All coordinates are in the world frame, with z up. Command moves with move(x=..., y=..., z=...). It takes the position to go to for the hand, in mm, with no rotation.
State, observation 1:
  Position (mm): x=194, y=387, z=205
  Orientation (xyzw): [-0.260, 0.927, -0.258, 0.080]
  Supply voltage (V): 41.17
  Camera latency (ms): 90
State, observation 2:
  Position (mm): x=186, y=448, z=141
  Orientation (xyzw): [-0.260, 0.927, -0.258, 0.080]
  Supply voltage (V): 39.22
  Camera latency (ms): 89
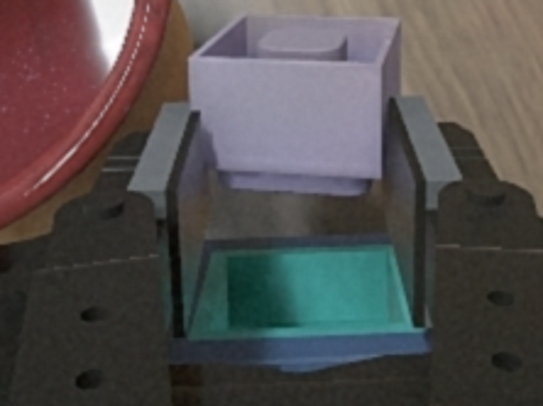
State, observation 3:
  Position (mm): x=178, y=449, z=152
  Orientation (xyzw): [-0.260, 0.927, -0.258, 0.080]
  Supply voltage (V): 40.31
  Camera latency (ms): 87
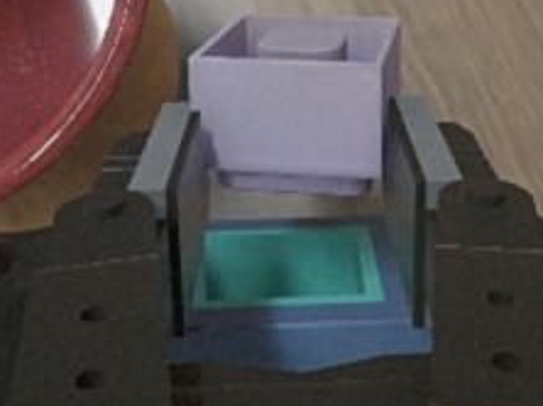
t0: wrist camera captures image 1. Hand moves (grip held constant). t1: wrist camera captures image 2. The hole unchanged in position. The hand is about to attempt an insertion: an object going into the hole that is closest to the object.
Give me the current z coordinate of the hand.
152
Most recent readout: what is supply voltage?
40.31 V
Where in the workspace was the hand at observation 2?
x=186, y=448, z=141
